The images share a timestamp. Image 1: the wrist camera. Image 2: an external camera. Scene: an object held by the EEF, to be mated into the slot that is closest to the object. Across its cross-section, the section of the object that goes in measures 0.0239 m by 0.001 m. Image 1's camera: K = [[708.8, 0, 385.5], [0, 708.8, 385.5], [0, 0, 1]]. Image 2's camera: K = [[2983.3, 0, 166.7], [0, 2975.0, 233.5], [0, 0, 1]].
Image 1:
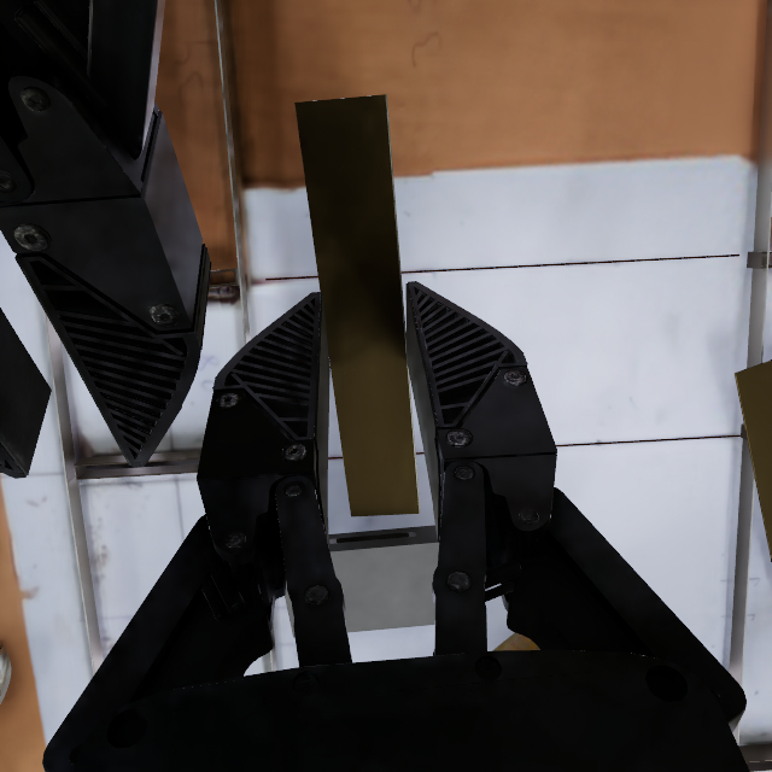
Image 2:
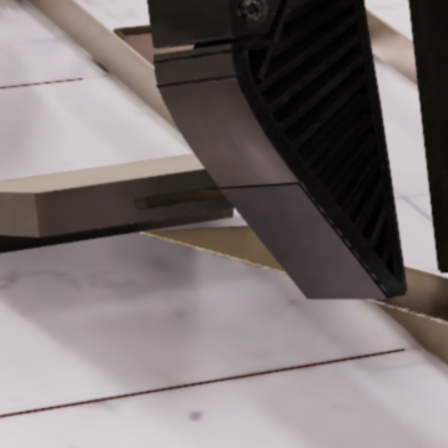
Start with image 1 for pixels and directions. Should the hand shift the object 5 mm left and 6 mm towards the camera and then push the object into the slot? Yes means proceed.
No. Tilt the object's back end 8 degrees towards the camera, pivoting on its leading end. Turn it 5 degrees counterclockwise, as seen from its back end. Then make that move, and slide it straight in.
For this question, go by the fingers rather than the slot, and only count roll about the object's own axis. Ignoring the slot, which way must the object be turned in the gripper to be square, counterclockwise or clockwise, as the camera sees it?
It must be turned counterclockwise in the gripper.
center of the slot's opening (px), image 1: (372, 537)
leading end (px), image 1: (385, 514)
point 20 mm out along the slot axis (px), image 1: (368, 494)
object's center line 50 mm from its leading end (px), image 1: (371, 385)
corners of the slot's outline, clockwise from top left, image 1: (336, 538), (408, 532), (409, 536), (336, 542)
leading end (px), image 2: (196, 230)
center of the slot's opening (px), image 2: (204, 194)
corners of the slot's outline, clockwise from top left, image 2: (144, 198), (261, 180), (262, 191), (146, 208)
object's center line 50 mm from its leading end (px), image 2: (352, 275)
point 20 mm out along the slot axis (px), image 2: (260, 195)
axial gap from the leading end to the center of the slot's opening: 4 mm
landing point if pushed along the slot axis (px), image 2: (184, 229)
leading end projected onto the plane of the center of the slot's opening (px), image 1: (386, 523)
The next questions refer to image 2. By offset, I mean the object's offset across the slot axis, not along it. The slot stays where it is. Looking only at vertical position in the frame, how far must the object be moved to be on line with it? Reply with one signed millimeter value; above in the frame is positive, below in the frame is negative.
+7 mm
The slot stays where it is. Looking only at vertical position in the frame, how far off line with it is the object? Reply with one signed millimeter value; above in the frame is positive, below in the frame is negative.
-7 mm
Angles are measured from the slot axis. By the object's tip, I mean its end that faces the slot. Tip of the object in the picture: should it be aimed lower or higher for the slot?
lower
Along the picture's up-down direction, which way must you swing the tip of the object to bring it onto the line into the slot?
Downward
